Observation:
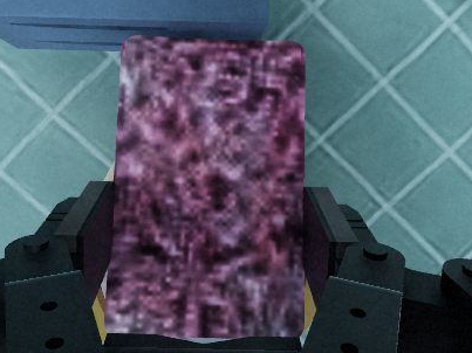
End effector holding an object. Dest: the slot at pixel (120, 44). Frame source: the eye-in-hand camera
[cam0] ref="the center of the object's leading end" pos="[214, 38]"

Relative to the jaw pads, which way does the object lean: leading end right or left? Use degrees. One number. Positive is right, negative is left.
0
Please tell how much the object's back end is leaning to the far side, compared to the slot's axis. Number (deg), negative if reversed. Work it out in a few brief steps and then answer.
If it were straight, the object would be seen about 77° from end-on
It's seen about 77° from end-on
Its back end leans 77 - 77 = 0°
Answer: 0
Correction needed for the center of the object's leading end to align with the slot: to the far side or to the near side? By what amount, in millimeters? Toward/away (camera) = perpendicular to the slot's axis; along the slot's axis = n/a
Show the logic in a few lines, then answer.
Leading end at [214, 38], slot at [120, 44]
Gap along the axis ≈ 1.8 mm
Pushed straight in, it lands at [214, 33]
Its miss has a component of 15.8 px to the near side
Scale that way ≈ 0.7 px/mm
Offset = 15.8 / 0.7 = 22.6 mm
Answer: 22.6 mm to the far side
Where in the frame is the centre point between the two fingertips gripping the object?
[208, 220]
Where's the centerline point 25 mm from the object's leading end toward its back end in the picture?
[211, 120]
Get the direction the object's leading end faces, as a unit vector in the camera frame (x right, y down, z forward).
[0.03, -0.98, 0.17]
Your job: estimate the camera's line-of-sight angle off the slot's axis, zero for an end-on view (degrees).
78
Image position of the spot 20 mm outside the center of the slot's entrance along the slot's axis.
[117, 102]
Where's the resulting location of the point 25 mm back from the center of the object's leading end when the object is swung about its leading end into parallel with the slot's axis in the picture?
[212, 120]
